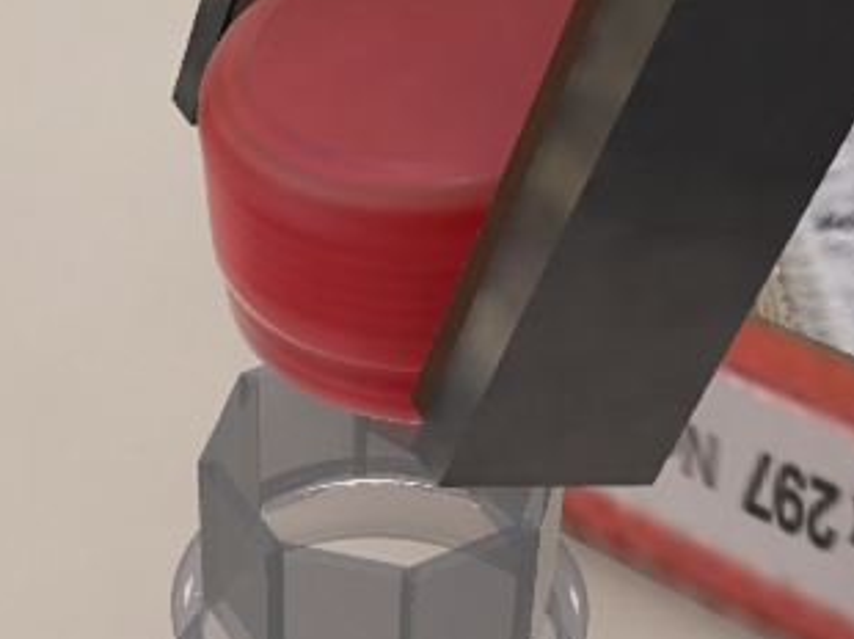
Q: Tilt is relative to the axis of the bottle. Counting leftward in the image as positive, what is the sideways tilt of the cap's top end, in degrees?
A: 5.9°

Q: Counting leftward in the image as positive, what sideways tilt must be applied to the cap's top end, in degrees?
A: -5.9°

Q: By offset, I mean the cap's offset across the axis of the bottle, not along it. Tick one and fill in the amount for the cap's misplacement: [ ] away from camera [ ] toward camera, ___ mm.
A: Away from camera, 2.2 mm

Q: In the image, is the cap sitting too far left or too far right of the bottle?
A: Right

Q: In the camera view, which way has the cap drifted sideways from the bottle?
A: To the right

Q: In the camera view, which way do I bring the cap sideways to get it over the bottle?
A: To the left

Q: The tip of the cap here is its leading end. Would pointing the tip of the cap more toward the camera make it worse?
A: No

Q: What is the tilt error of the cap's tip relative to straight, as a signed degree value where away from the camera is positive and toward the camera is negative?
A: +2.2°

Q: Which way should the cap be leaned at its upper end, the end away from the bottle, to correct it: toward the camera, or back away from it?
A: Back away from it
